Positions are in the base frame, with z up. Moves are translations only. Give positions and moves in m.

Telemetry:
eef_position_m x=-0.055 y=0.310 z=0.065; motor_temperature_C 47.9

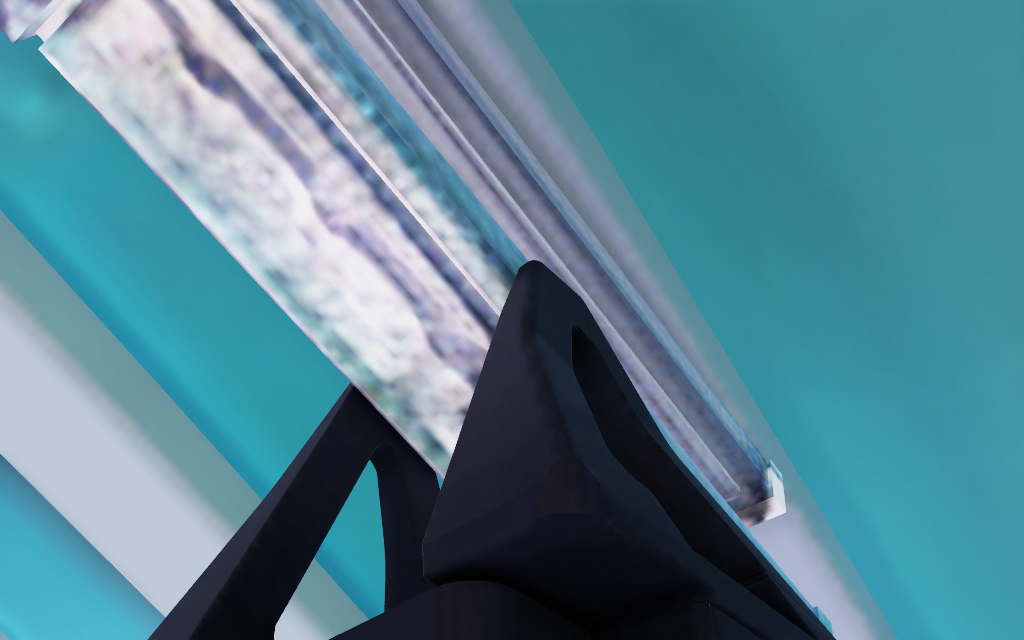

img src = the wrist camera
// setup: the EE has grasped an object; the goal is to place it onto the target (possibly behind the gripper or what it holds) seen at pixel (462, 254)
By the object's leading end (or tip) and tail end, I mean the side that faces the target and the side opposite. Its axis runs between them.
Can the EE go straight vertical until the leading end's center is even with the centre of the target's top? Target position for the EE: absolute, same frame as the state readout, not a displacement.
x=-0.055 y=0.310 z=0.036
